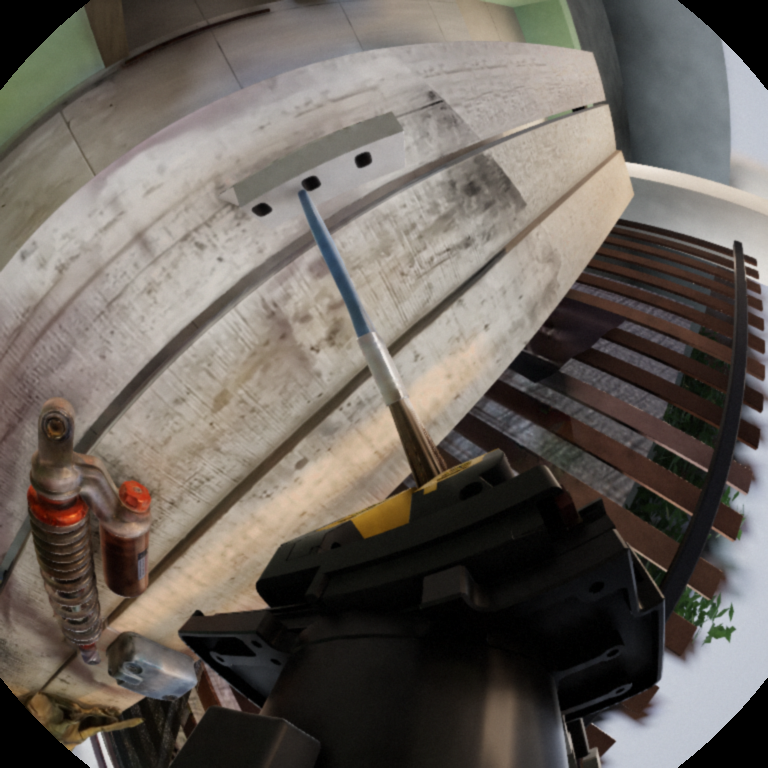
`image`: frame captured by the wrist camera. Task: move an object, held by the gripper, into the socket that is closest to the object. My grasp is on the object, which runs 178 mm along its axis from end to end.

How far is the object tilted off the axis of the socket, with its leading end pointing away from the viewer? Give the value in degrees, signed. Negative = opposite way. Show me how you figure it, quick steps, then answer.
Leading end at x=301, y=190
50 mm back along its center line: x=330, y=252
If it were straight, that would be at x=331, y=260
The difference has a component of 5.8 px toward the viewer
At about 0.57 px/mm, that's 5.8 / 0.57 = 10.2 mm
Its rear end leans asin(10.2 / 50) = 12° that way, so its leading end points away from the viewer
Answer: +12
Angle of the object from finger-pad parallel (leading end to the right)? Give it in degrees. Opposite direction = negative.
+2
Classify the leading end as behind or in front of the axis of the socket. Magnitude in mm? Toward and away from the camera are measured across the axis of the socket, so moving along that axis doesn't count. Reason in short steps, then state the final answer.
Leading end at x=301, y=190, socket at x=311, y=183
Gap along the axis ≈ 0.9 mm
Pushed straight in, it lands at x=300, y=189
Its miss has a component of 1.3 px away from the viewer
Scale that way ≈ 0.82 px/mm
Offset = 1.3 / 0.82 = 1.6 mm
Answer: behind, 1.6 mm
